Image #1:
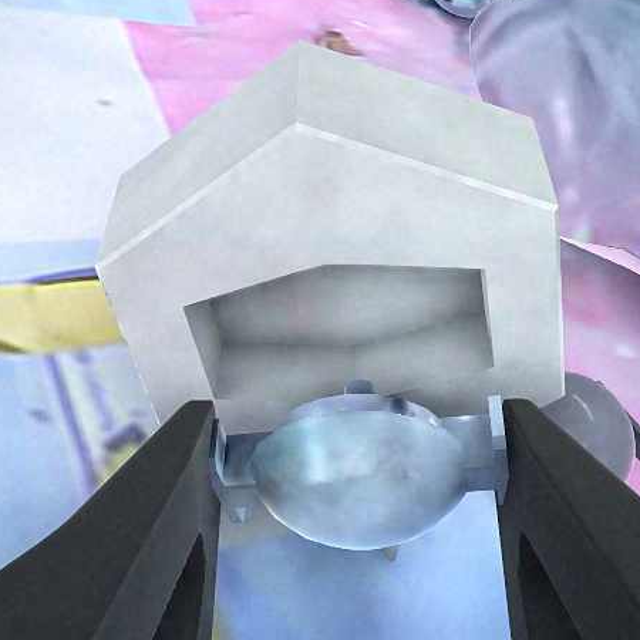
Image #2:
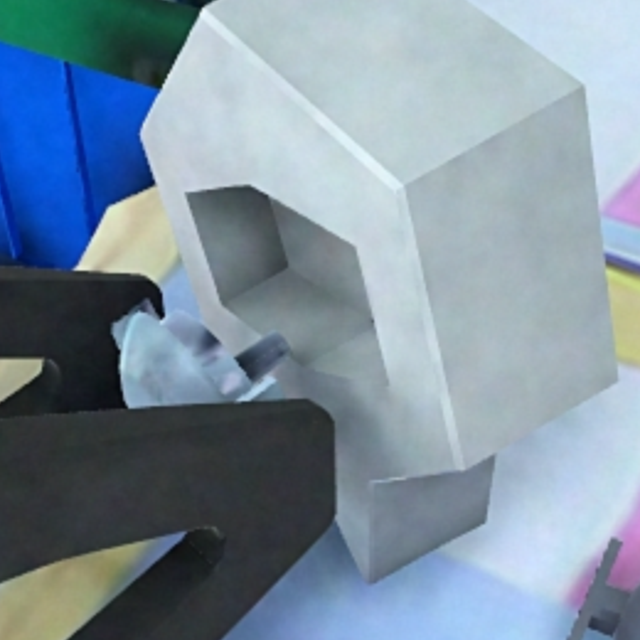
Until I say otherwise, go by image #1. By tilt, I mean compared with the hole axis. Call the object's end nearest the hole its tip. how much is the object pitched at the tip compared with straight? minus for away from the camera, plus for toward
+9.3°

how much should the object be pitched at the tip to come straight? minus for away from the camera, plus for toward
-9.3°

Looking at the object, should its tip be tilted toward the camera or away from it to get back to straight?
away

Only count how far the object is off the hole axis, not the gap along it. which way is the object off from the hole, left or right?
right

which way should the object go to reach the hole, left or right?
left

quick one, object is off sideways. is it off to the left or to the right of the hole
to the right

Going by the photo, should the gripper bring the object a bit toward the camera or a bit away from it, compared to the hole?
A bit toward the camera, 6 mm.

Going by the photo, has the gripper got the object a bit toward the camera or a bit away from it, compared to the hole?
A bit away from the camera, 6 mm.

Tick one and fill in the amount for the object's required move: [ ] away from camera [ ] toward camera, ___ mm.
Toward camera, 6 mm
